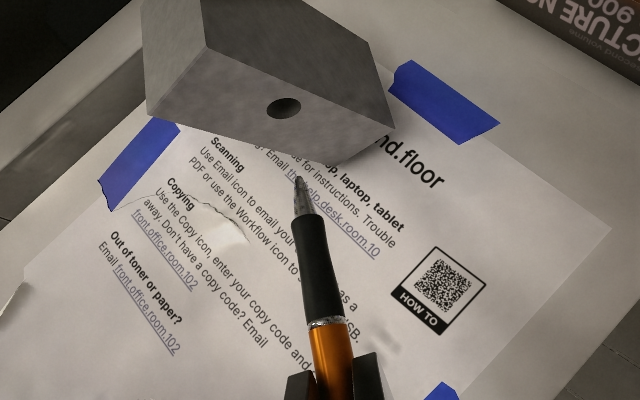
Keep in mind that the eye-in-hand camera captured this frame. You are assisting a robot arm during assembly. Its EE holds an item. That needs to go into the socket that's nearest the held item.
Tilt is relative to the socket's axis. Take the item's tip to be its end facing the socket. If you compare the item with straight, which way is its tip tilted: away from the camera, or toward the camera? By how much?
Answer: Away from the camera, 6.2 degrees
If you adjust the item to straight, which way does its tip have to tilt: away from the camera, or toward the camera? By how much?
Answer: Toward the camera, 6.2 degrees
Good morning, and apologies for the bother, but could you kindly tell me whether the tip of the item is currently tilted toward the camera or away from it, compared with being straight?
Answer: Away
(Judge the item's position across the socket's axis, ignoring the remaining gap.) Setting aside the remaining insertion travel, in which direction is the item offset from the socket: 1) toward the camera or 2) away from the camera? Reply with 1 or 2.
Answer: 1
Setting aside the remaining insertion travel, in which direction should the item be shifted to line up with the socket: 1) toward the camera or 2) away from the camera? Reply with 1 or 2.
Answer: 2
